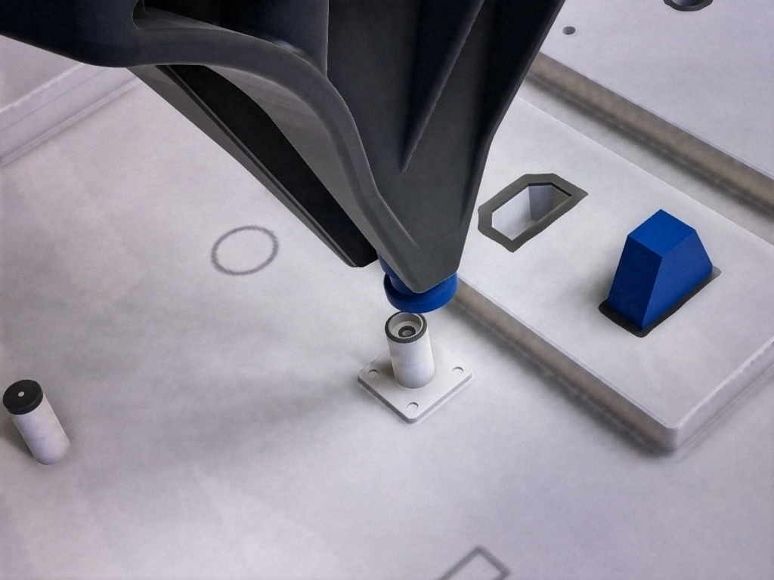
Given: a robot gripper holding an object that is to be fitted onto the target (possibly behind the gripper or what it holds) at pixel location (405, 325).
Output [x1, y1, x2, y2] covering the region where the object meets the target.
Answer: [340, 240, 480, 380]
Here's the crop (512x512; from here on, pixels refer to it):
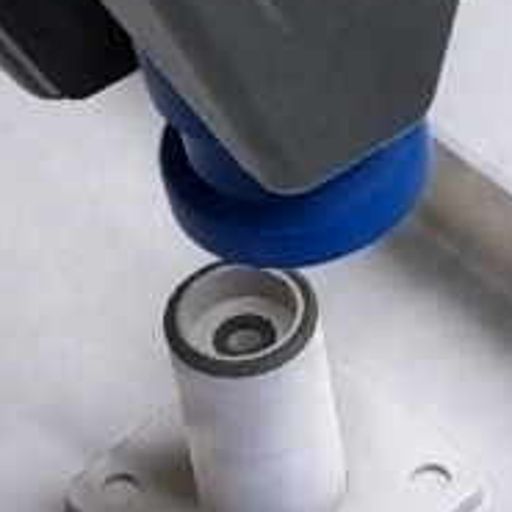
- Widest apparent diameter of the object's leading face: 270 px
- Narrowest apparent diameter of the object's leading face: 194 px
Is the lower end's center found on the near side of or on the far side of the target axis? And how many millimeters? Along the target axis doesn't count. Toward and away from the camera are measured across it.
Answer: Near side, 2 mm
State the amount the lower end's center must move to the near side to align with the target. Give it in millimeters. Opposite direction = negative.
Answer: -2
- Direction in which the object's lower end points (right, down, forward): [0.19, 0.67, 0.72]
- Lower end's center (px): (300, 173)
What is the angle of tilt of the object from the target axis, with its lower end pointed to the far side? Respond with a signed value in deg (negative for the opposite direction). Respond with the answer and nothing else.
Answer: -1.2
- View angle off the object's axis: 43.9°
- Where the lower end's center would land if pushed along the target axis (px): (325, 321)
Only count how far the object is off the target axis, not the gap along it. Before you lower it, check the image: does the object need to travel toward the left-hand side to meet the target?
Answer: Yes
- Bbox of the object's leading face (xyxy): [168, 76, 434, 275]
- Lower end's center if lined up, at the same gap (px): (212, 163)
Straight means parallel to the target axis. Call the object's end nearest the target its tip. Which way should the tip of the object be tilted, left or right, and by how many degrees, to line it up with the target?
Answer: Left, 3.5 degrees
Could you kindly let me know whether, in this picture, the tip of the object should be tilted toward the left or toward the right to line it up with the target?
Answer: The tip should be tilted toward the left.
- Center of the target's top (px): (239, 310)
